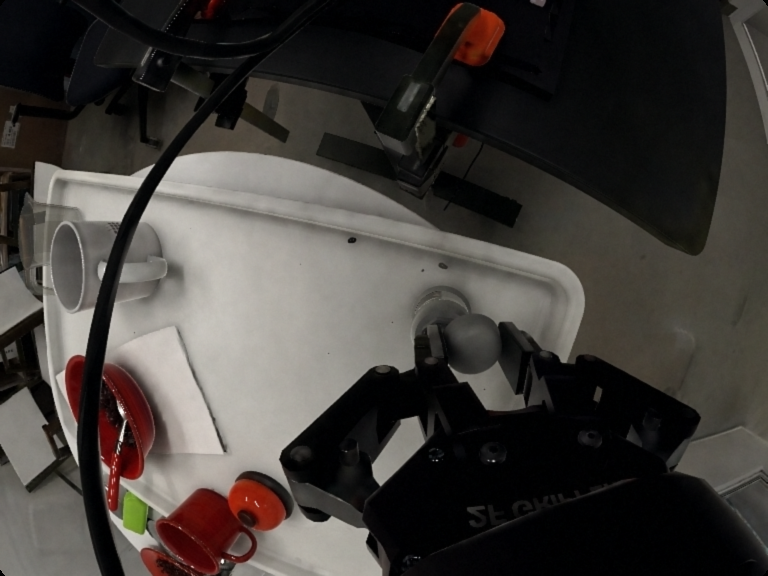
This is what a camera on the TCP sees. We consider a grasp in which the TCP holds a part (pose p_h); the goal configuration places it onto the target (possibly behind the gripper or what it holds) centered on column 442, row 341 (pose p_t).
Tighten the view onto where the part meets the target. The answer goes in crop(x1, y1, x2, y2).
crop(410, 250, 590, 430)
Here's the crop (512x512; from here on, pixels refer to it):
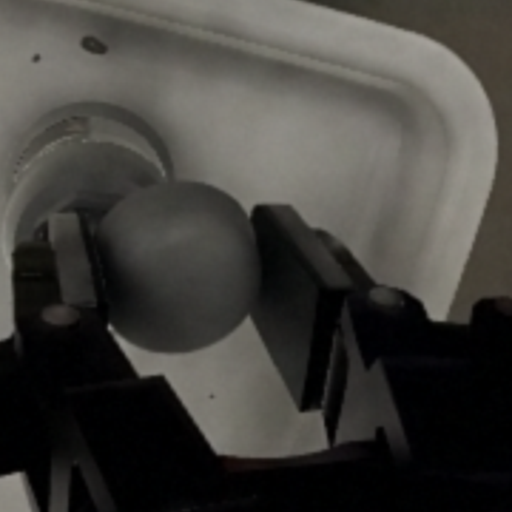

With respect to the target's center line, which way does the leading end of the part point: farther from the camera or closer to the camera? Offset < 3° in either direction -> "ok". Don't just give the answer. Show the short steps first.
If it were straight, the part would be seen about 18° from end-on
It's seen about 33° from end-on
Its rear end leans 33 - 18 = 15° farther from the camera, so its leading end points closer to the camera
So: closer

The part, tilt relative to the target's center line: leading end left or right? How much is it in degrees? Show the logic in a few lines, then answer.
Leading end at (172, 258)
10 mm back along its center line: (182, 288)
If it were straight, that would be at (177, 275)
The difference has a component of 3.0 px right
At about 5.86 px/mm, that's 3.0 / 5.86 = 0.5 mm
Its rear end leans asin(0.5 / 10) = 3° that way, so its leading end points left
So: 3° left

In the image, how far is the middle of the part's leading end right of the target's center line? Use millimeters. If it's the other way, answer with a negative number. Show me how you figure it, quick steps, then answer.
Leading end at (172, 258), target at (91, 261)
Gap along the axis ≈ 8.7 mm
Pushed straight on, it lands at (168, 244)
Its miss has a component of 77.9 px right
Scale that way ≈ 5.29 px/mm
Offset = 77.9 / 5.29 = 14.7 mm
So: 14.7

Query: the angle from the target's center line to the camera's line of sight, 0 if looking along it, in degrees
17

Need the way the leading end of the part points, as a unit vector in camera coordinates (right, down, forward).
[0.05, -0.38, 0.92]

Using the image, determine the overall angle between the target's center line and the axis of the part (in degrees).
16
